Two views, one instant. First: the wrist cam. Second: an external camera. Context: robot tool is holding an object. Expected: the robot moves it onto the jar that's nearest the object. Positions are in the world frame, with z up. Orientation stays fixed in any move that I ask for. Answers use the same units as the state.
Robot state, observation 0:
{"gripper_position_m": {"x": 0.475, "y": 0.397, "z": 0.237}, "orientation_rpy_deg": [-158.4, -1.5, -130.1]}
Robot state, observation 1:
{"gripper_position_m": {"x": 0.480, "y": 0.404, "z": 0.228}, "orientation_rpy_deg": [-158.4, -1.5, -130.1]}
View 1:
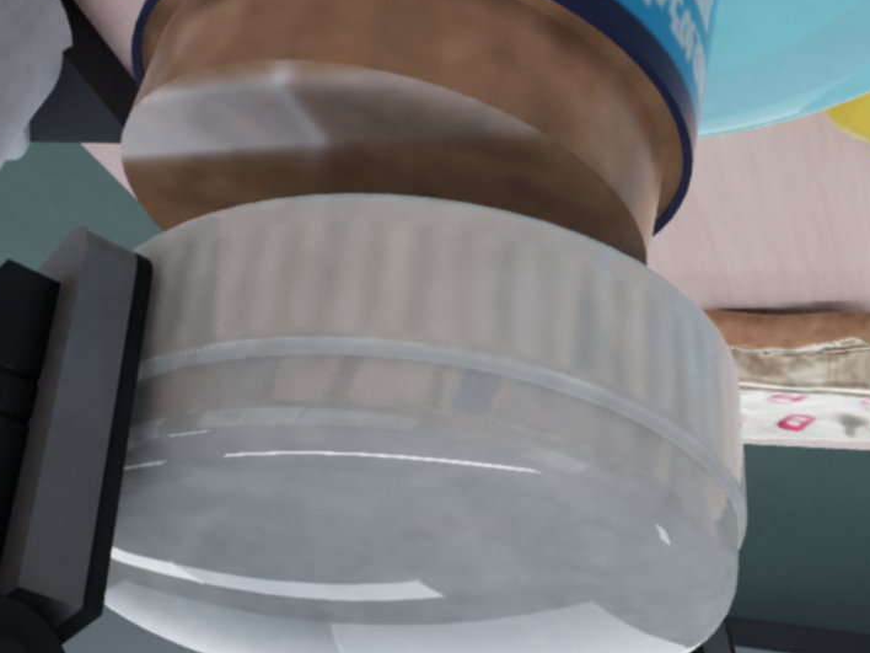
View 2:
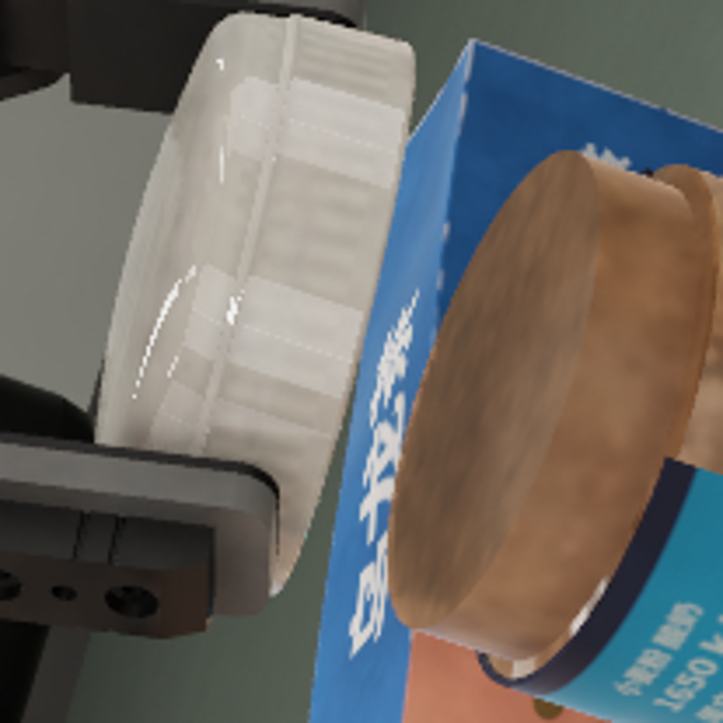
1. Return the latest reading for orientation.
[-158.4, -1.5, -130.1]

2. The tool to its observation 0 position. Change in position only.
{"x": -0.005, "y": -0.007, "z": 0.009}

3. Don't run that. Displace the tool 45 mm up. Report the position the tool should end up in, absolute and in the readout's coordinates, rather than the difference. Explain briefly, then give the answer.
Now at {"x": 0.480, "y": 0.404, "z": 0.228}
Move by {"x": 0.000, "y": 0.000, "z": 0.045}
x: 0.480 + 0.000 = 0.480
y: 0.404 + 0.000 = 0.404
z: 0.228 + 0.045 = 0.273
=> {"x": 0.480, "y": 0.404, "z": 0.273}
